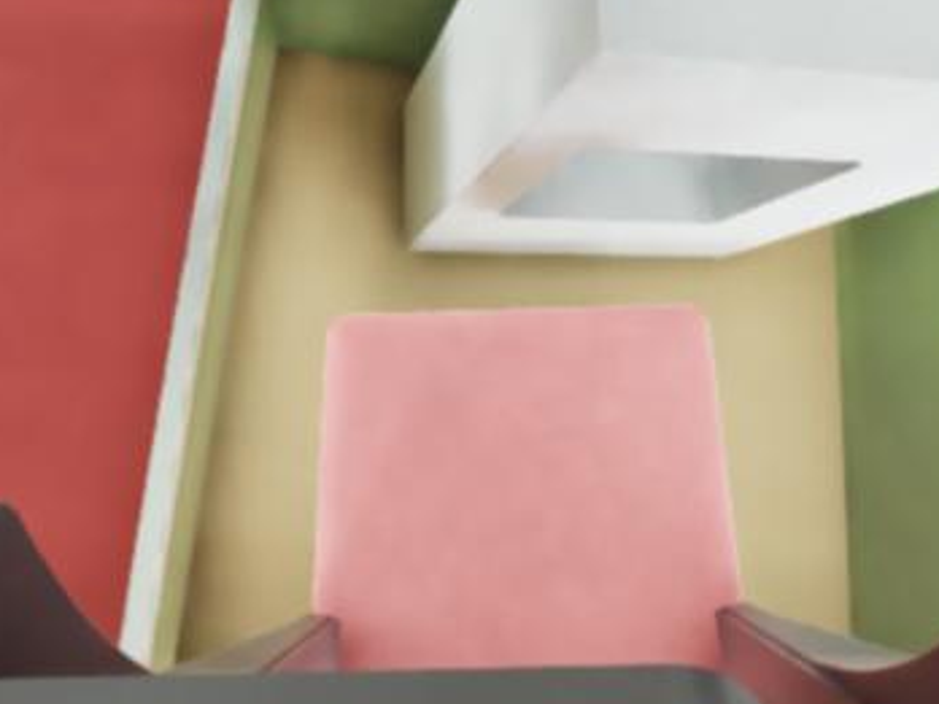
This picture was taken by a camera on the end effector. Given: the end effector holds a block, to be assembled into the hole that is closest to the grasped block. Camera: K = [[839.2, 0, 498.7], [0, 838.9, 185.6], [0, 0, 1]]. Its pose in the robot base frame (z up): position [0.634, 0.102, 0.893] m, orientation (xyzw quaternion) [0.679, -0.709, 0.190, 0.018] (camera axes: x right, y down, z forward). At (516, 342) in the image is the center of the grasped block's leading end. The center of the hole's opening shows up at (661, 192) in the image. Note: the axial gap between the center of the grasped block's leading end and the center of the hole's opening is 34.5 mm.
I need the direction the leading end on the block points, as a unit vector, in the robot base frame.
[0.99, -0.09, -0.13]

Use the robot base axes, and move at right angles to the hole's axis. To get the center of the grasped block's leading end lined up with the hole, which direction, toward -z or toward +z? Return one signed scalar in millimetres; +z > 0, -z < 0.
-11.7

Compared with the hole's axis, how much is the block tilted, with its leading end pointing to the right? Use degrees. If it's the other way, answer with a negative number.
-1

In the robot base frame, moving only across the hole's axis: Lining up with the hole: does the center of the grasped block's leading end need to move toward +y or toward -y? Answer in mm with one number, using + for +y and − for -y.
-40.2

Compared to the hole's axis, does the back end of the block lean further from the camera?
no

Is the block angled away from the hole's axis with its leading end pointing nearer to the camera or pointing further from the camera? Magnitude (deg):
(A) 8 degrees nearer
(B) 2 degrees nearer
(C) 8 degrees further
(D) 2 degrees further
C

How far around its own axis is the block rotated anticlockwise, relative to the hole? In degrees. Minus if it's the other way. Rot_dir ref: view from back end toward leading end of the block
17

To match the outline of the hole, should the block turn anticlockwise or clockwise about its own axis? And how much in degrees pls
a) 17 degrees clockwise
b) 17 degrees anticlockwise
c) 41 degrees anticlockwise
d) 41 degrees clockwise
a

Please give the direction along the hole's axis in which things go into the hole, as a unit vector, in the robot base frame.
[1.00, -0.05, 0.00]

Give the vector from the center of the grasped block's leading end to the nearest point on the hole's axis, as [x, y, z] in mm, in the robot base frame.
[-2.0, -40.2, -11.7]

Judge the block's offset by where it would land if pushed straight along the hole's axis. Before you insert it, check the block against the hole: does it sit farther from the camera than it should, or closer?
Closer

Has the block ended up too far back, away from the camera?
No

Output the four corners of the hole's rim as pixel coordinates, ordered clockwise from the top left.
(493, 217), (583, 146), (869, 162), (714, 224)

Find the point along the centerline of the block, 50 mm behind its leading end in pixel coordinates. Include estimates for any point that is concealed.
(525, 632)

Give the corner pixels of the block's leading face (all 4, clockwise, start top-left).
(329, 310), (705, 300), (649, 364), (382, 372)

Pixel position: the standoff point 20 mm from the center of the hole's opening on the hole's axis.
(668, 279)

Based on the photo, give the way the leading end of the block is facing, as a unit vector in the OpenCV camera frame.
[-0.03, -0.93, 0.37]

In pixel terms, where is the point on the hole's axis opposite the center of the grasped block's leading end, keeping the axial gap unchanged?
(673, 344)

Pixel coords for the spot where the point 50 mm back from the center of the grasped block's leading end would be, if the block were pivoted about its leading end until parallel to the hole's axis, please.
(525, 625)
